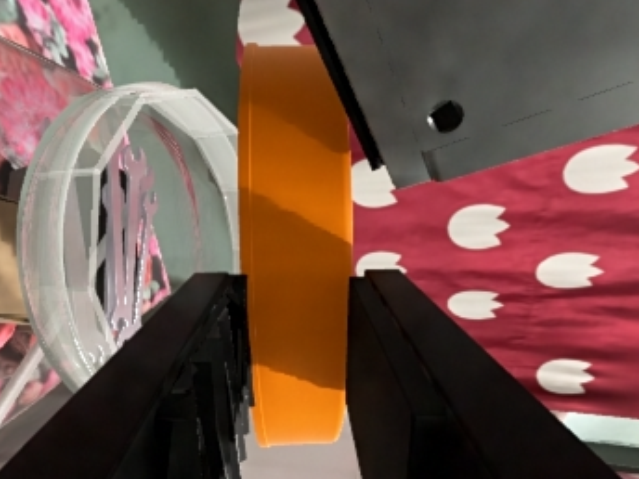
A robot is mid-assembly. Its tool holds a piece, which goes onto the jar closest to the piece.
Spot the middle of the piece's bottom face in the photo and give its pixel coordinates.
(261, 259)
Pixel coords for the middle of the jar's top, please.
(210, 262)
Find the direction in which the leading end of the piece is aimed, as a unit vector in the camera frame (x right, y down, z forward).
[-1.00, 0.02, -0.01]
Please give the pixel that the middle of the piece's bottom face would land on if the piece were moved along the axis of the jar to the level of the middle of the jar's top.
(207, 259)
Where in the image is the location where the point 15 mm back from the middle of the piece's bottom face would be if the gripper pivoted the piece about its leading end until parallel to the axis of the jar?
(306, 259)
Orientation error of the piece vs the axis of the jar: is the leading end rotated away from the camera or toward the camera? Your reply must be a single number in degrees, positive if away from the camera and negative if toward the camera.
-20
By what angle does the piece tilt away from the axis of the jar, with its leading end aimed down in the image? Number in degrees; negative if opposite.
+1
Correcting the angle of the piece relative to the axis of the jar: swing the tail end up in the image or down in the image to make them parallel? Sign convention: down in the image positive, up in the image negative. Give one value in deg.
+1
